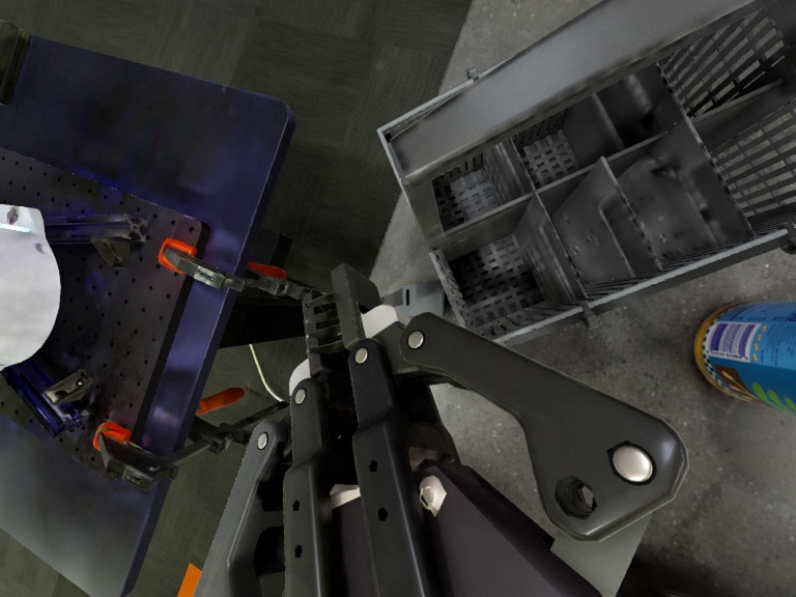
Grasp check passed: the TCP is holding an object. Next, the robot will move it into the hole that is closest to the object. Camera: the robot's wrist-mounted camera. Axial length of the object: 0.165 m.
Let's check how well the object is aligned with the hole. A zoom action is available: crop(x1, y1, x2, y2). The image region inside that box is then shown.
crop(350, 240, 460, 350)
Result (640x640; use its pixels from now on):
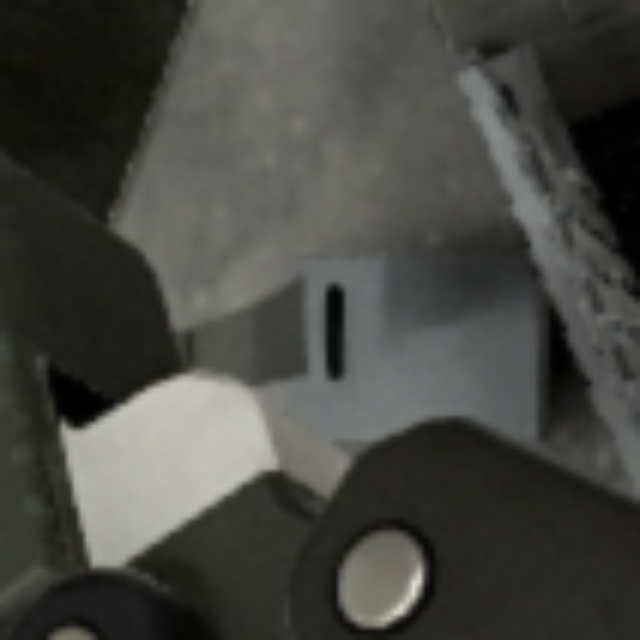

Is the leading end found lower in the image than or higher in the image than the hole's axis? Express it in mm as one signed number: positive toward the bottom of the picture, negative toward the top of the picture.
+0.5

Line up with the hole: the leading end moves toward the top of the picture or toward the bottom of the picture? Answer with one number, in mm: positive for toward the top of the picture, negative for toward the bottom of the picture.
+0.5

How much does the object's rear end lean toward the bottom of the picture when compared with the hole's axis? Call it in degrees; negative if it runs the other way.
+6

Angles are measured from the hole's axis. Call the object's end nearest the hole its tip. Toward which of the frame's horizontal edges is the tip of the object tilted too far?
Toward the top edge

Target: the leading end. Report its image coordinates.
(300, 325)

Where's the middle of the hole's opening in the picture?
(334, 332)

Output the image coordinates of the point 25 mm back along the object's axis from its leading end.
(268, 335)

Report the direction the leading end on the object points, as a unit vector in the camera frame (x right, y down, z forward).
[0.18, -0.06, 0.98]

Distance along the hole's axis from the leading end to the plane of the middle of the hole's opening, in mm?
Can't tell exactly when looking along the axis: probably 7 to 37 mm. A look from the side would settle it.

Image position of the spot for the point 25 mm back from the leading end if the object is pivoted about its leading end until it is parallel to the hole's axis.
(261, 315)

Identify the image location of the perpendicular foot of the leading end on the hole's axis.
(297, 322)

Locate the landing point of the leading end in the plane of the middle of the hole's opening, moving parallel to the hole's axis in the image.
(337, 335)
